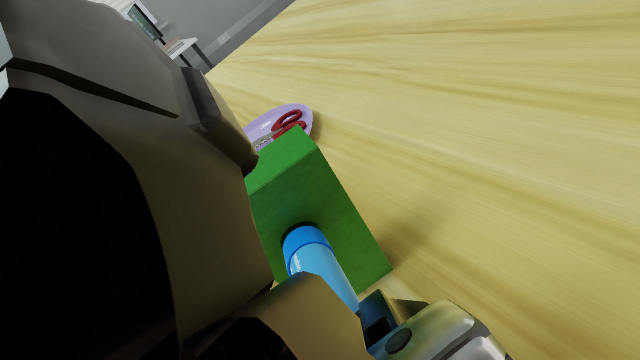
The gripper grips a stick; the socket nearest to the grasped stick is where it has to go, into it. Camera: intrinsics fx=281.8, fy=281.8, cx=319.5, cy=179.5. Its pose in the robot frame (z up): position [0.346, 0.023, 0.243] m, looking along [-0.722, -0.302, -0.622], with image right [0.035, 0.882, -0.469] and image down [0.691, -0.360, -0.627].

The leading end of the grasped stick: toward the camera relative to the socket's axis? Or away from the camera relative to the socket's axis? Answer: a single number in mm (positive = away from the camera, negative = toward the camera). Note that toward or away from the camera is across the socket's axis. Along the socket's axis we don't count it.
-5.8
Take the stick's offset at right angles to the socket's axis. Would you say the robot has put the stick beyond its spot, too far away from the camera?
No
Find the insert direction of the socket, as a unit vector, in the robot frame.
[-0.92, -0.38, 0.00]
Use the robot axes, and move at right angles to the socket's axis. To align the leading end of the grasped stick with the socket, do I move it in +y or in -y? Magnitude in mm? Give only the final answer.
1.1 mm -y
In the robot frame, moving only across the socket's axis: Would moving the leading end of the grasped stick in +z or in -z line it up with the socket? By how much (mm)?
5.7 mm -z
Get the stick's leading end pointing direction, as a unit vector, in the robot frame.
[-0.86, -0.40, -0.31]
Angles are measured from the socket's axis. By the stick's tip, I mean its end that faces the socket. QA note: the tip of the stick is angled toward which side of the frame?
Right
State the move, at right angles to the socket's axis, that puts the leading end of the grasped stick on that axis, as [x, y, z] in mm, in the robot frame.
[0.5, -1.1, -5.7]
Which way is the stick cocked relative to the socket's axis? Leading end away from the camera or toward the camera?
Away
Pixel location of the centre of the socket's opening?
(301, 238)
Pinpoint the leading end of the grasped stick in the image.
(304, 245)
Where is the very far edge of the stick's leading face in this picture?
(312, 263)
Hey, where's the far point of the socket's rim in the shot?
(307, 251)
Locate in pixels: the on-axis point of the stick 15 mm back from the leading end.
(309, 258)
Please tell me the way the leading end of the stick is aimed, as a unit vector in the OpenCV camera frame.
[-0.24, -0.25, 0.94]
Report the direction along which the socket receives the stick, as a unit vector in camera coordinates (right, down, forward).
[-0.37, -0.50, 0.78]
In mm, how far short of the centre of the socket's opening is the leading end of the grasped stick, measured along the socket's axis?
12.2 mm
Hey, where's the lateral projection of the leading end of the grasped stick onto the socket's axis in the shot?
(307, 251)
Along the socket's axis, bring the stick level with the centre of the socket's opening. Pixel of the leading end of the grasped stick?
(298, 232)
